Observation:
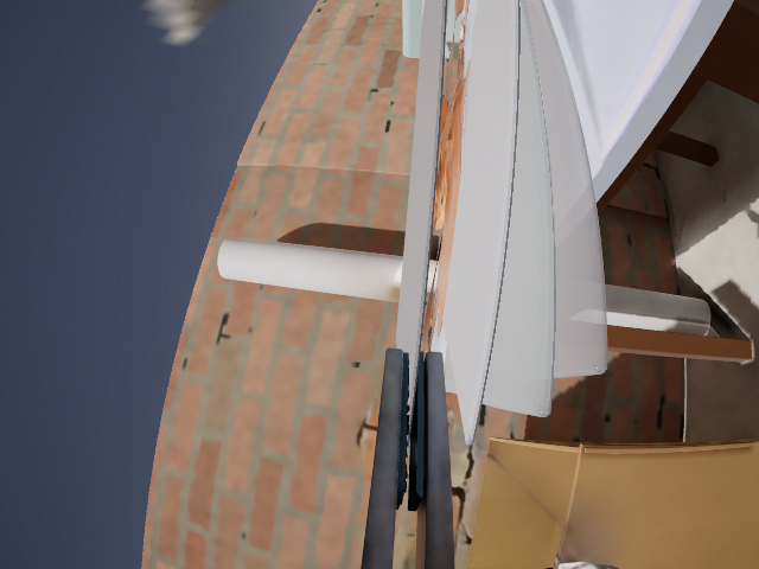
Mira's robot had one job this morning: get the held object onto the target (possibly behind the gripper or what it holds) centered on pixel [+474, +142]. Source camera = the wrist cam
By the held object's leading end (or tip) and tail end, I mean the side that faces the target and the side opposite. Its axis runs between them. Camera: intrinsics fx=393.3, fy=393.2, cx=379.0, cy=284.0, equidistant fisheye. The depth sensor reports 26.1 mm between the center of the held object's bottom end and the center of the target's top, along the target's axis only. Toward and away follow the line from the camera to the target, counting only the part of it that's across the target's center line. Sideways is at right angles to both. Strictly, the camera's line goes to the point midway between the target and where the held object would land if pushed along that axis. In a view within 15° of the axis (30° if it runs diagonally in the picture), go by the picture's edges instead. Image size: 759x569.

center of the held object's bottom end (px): (423, 142)
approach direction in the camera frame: [0.99, 0.13, -0.11]
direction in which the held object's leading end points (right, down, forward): [1.00, 0.09, -0.01]
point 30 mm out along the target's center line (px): (416, 135)

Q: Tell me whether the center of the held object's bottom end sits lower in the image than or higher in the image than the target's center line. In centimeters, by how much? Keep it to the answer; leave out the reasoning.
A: lower, 0.30 cm

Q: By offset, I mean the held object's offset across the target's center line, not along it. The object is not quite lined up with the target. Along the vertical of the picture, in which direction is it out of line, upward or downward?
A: Downward

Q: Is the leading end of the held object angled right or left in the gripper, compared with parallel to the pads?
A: right

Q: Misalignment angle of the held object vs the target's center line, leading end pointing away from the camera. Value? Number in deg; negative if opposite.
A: 6.0

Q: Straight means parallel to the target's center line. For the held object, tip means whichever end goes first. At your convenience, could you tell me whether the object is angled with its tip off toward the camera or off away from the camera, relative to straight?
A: Away

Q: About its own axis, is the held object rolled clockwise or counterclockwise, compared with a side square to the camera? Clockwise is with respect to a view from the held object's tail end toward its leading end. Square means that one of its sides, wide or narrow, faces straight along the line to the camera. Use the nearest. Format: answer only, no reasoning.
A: counterclockwise
